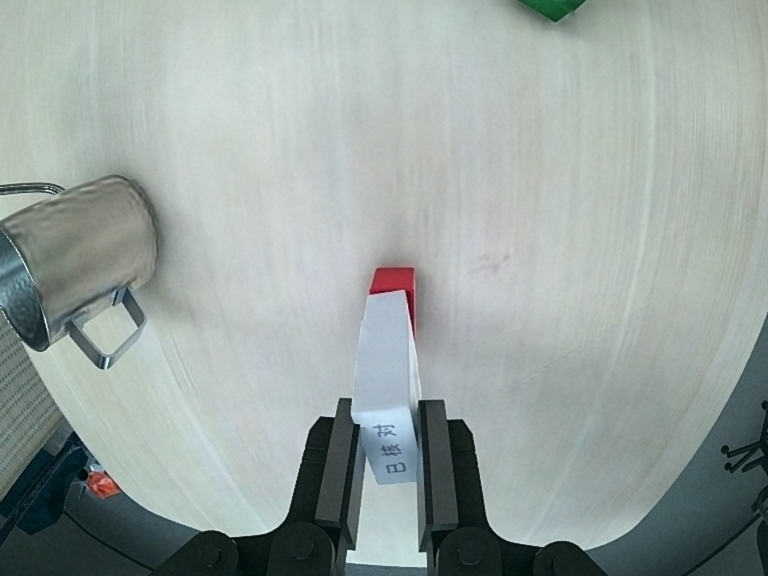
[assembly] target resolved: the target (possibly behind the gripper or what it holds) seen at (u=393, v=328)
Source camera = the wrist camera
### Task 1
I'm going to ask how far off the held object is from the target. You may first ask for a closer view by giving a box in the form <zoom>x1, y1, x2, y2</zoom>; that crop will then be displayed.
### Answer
<zoom>260, 280, 510, 530</zoom>
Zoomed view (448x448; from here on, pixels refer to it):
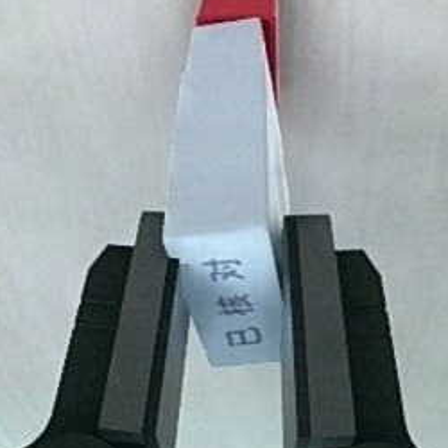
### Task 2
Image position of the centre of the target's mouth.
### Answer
[238, 86]
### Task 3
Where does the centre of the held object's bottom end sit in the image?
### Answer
[239, 88]
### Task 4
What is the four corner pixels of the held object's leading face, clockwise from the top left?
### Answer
[191, 27], [259, 17], [282, 143], [221, 151]
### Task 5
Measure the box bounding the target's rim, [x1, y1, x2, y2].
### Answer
[199, 18, 273, 147]
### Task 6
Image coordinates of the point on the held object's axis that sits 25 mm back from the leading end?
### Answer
[238, 157]
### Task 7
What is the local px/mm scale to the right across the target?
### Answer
4.3
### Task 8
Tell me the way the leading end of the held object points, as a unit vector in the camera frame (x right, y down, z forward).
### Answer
[0.03, -0.43, 0.90]
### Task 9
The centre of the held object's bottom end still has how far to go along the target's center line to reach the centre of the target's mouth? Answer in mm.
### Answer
0.9 mm
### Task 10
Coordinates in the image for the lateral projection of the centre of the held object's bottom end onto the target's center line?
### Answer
[238, 89]
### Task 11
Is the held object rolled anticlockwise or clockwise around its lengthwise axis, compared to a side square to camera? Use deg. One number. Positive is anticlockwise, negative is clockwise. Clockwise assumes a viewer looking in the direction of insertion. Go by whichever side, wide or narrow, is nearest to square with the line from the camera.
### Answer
+11
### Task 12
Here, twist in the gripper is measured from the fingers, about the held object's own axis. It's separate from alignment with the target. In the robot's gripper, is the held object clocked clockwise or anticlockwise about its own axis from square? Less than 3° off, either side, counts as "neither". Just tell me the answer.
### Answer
Anticlockwise
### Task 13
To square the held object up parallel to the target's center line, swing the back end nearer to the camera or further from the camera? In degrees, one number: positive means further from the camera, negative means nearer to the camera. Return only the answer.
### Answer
+1
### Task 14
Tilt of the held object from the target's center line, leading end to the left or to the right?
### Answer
Left
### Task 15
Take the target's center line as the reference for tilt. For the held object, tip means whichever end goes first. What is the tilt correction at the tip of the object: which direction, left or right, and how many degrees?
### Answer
Right, 4°
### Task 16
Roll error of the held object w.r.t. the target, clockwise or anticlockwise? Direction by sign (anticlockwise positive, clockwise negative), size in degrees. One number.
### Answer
+8
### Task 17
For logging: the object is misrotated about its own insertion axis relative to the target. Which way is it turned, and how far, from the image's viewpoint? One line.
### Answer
counterclockwise 8 degrees
